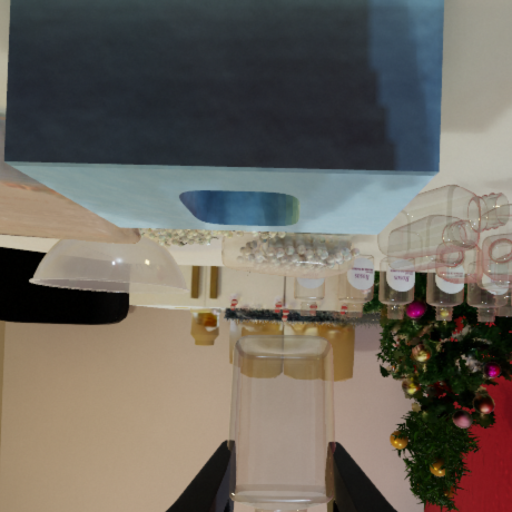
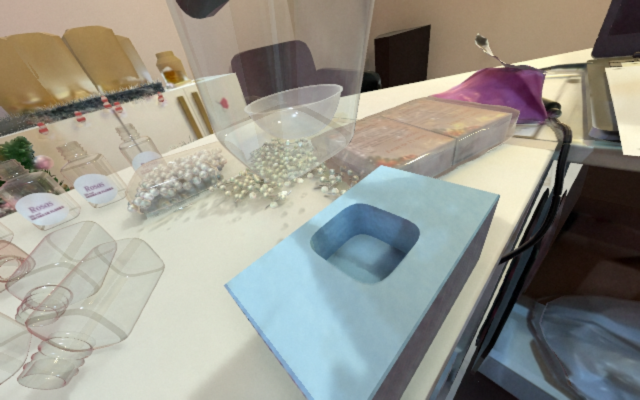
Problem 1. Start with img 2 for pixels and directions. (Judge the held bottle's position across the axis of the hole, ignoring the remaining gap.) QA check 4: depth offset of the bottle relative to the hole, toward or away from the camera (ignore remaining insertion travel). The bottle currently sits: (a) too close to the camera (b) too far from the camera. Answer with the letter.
b

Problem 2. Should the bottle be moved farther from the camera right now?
No

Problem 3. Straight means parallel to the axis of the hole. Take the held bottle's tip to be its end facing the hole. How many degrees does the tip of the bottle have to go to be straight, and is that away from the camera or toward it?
15°, toward the camera

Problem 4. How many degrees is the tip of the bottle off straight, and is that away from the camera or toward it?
15°, away from the camera

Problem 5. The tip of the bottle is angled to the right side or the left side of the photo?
It is angled to the left side.

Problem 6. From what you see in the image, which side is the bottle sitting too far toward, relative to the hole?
The left

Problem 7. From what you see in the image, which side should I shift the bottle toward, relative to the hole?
The right

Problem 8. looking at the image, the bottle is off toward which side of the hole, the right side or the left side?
the left side
